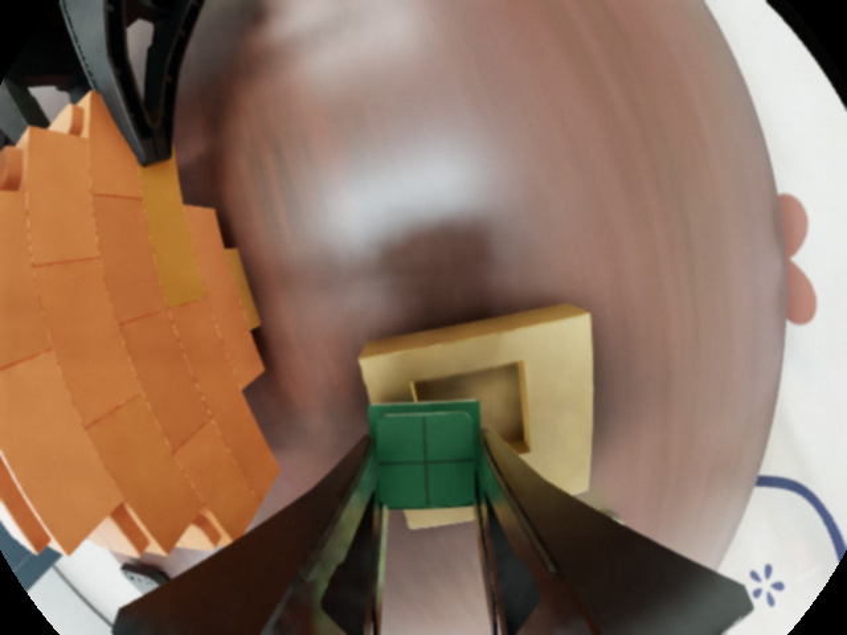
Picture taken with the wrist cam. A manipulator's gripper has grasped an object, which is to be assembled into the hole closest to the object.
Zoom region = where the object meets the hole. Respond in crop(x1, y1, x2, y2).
crop(220, 235, 620, 635)
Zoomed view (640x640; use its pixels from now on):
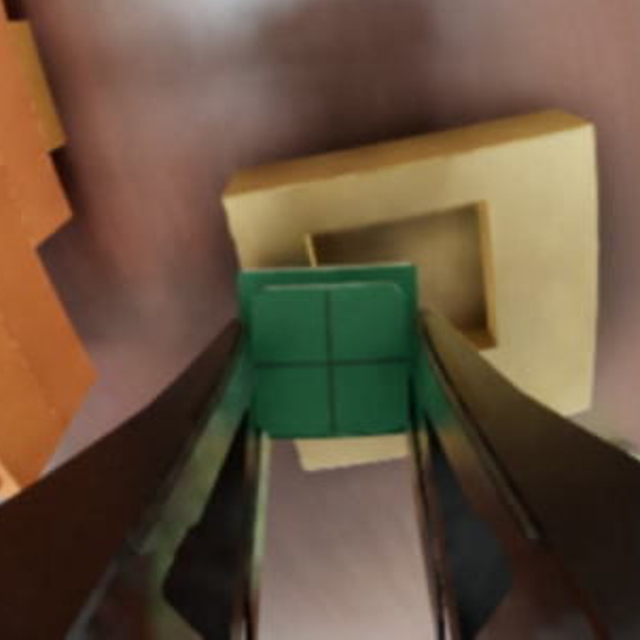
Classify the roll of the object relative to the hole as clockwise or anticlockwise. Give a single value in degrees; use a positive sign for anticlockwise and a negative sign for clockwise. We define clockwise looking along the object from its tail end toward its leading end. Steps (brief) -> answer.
Across its leading end, its midline runs from (249, 347) to (412, 341)
Matched to the hole, that would run from (251, 359) to (410, 329)
So it's rolled about 8° clockwise
Final answer: -8
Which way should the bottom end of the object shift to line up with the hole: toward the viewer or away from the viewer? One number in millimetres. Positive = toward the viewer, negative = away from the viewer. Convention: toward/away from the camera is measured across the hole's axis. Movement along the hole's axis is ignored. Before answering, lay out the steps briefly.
Leading end at (330, 346), hole at (409, 297)
Gap along the axis ≈ 10.8 mm
Pushed straight in, it lands at (329, 317)
Its miss has a component of 6.4 px away from the viewer
Scale that way ≈ 4.04 px/mm
Offset = 6.4 / 4.04 = 1.6 mm
Final answer: 1.6
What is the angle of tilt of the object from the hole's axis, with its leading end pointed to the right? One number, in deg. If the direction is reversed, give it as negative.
-2
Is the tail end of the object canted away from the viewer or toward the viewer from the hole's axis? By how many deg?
Toward, 23°
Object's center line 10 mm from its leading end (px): (330, 358)
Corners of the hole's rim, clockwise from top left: (304, 235), (486, 199), (498, 347), (338, 379)
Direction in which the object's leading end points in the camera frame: [0.02, 0.19, 0.98]
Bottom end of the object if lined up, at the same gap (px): (417, 325)
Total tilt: 23°
